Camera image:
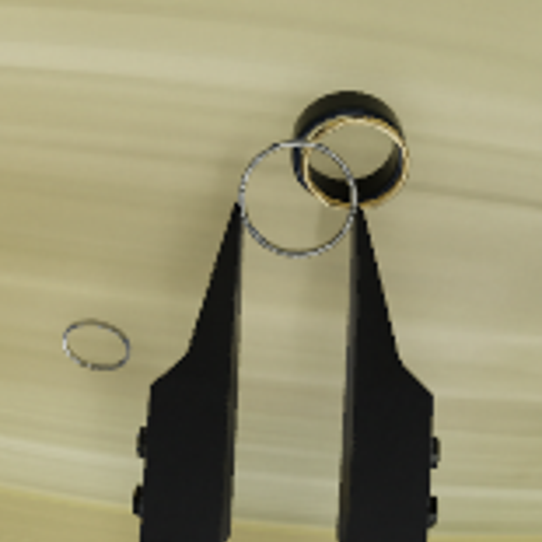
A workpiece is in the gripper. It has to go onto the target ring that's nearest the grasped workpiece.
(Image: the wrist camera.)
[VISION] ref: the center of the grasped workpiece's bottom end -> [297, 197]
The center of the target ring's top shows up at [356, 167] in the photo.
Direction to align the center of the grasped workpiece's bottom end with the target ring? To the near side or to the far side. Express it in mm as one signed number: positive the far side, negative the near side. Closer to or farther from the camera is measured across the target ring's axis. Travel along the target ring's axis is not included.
3.5

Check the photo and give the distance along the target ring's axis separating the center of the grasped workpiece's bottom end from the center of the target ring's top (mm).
14.0

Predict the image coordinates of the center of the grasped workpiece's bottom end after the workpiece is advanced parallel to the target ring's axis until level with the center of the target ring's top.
[297, 156]

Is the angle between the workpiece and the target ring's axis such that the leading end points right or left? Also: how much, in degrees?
2° left

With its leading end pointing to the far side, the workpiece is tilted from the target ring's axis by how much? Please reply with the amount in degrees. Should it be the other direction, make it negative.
25

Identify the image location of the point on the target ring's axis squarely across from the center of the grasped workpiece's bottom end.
[361, 209]
